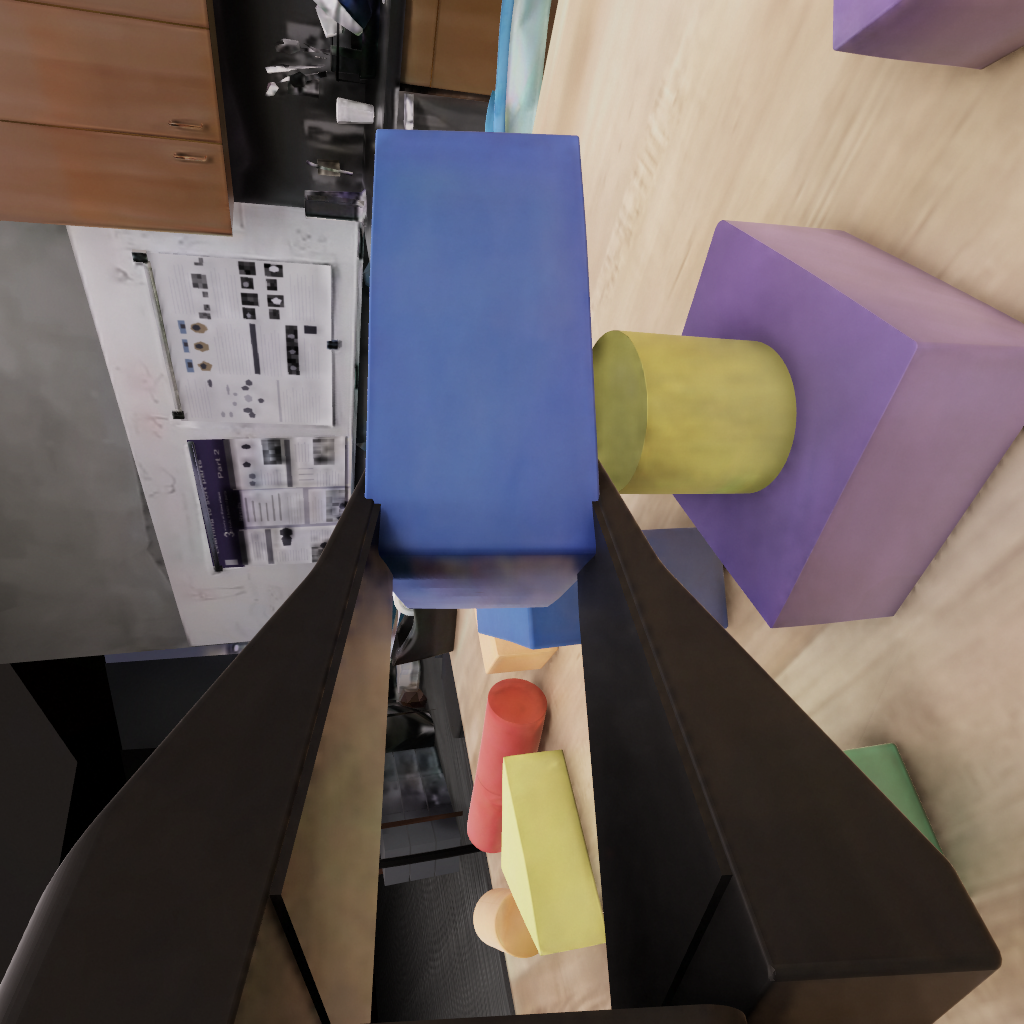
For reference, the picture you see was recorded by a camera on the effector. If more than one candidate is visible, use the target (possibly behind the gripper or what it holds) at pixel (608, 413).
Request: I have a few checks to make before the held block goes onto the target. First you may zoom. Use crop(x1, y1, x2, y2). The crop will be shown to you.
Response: crop(160, 120, 790, 750)
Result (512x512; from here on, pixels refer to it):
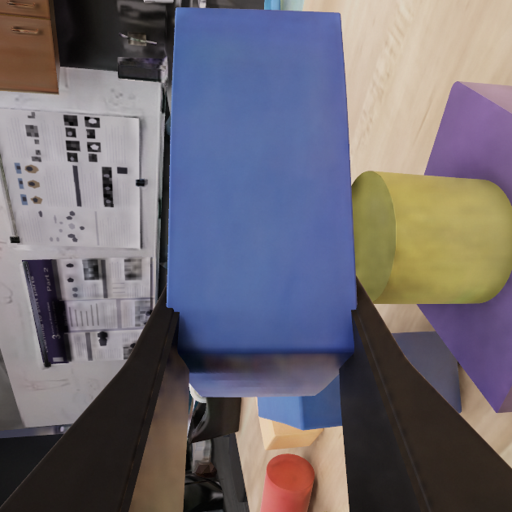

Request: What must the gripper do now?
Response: Swing the held block's rear end 12.9° closer to the camera, pivoting on its leading end. Shift the held block 9.0 mm farther from the camera. Then guide it straight on.

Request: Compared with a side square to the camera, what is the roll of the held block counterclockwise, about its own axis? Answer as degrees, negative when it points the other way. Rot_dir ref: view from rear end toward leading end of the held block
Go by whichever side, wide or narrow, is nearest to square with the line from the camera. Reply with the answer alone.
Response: +22.5

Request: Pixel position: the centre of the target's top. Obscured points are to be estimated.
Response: (364, 238)

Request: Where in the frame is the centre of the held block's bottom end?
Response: (326, 238)

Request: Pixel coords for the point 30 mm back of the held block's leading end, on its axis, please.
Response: (214, 238)

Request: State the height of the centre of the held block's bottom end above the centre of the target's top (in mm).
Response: 15.1 mm

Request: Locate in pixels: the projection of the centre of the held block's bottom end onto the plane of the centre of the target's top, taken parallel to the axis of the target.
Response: (377, 237)
